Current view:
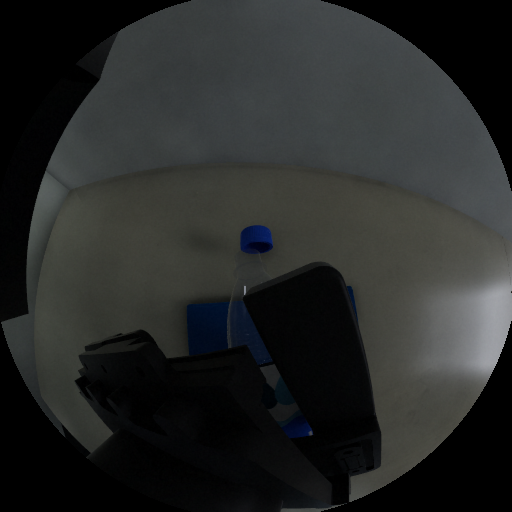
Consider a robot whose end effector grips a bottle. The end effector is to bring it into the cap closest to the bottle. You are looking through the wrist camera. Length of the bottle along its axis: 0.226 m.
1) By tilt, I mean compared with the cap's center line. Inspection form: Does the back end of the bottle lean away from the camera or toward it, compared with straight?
The back end leans 12.9° toward the camera.
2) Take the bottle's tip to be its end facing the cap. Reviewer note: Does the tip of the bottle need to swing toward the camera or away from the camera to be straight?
The tip needs to swing 12.9° toward the camera.
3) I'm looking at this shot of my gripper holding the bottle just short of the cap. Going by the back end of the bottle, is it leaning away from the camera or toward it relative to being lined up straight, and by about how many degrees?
Toward the camera, 12.9°
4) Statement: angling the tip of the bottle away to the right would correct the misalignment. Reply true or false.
true
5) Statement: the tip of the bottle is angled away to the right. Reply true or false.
false
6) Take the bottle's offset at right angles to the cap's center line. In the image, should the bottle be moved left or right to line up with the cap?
Right
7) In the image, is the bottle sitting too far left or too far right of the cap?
Left
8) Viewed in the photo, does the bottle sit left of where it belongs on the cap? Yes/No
Yes
